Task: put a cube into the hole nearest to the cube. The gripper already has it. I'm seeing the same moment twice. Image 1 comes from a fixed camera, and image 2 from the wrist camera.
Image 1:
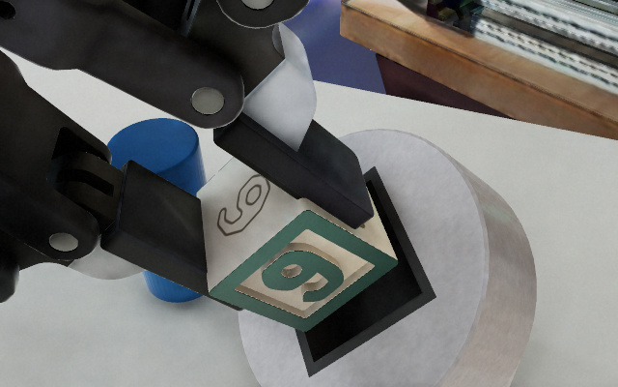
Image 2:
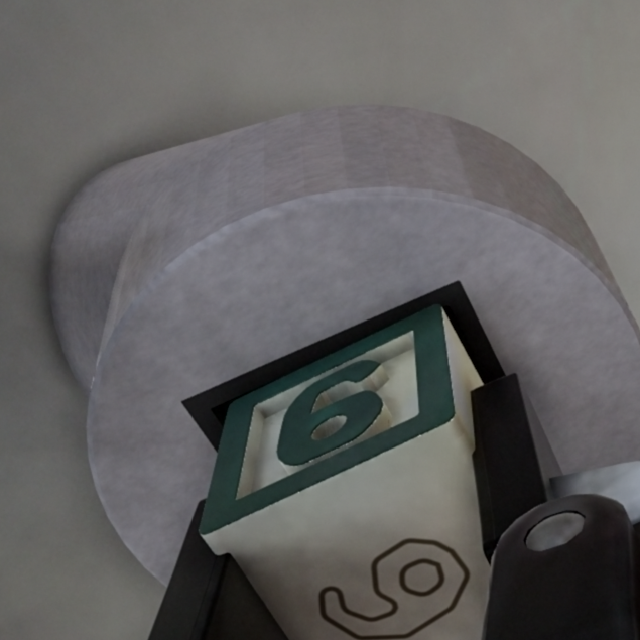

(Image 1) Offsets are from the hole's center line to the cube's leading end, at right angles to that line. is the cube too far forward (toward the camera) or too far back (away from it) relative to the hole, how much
too far back, 1.3 mm

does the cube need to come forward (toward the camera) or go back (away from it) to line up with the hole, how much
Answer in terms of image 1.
forward, 1.3 mm

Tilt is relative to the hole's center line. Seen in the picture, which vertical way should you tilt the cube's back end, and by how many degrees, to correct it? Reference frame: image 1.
Down, 5°

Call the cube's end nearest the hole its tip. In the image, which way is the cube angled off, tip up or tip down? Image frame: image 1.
Tip down

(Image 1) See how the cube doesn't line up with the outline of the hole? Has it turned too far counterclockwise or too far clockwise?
counterclockwise

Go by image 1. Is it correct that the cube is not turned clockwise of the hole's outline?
Yes

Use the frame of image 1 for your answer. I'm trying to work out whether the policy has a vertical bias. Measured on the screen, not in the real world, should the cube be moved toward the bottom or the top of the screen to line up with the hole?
Bottom

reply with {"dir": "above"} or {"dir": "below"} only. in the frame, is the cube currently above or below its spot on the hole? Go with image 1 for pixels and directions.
{"dir": "above"}

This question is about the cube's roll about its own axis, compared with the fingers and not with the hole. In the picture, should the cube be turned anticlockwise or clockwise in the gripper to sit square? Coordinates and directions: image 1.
clockwise

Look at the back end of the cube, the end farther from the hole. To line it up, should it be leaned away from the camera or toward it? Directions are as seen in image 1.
Toward it
